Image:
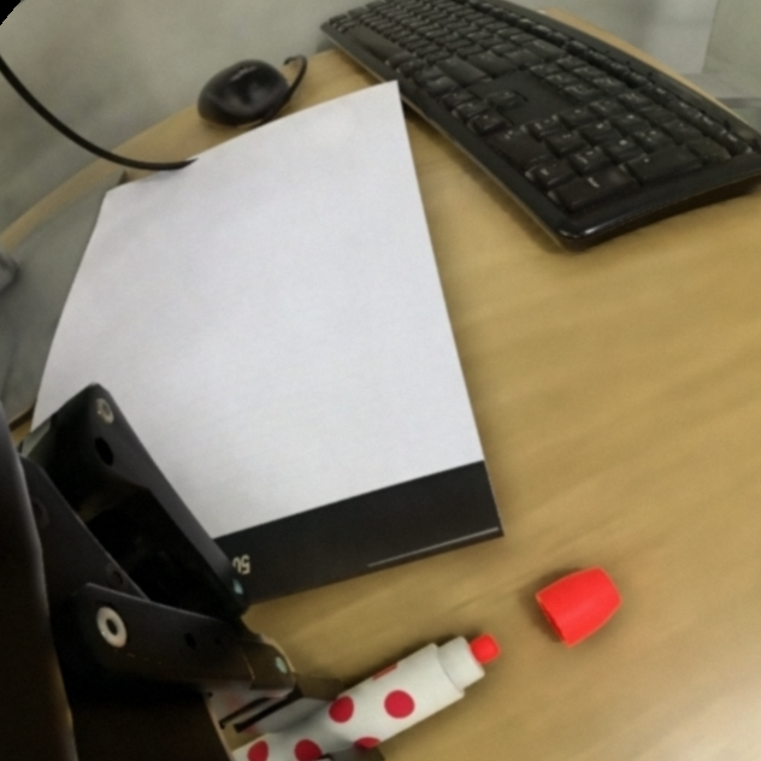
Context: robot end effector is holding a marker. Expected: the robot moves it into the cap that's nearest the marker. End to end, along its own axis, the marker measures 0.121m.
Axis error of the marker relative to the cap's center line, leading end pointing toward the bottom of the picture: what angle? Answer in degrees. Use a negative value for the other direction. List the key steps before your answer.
Leading end at (495, 642)
50 mm back along its center line: (345, 726)
If it were straight, that would be at (345, 726)
The difference has a component of 0.4 px toward the top of the picture
At about 3.59 px/mm, that's 0.4 / 3.59 = 0.1 mm
Its tail end leans asin(0.1 / 50) = 0° that way
So: 0
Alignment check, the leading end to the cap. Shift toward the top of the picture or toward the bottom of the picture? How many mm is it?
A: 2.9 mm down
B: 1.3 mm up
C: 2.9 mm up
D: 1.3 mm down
A
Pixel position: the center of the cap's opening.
(552, 620)
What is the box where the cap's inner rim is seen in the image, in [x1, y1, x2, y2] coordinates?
[539, 600, 565, 641]
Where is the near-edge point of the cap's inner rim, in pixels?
(554, 619)
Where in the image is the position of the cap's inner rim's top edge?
(539, 600)
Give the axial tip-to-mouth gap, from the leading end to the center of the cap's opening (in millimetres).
16.5
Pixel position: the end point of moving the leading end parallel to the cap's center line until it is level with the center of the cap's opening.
(546, 612)
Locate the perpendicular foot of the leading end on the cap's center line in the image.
(500, 651)
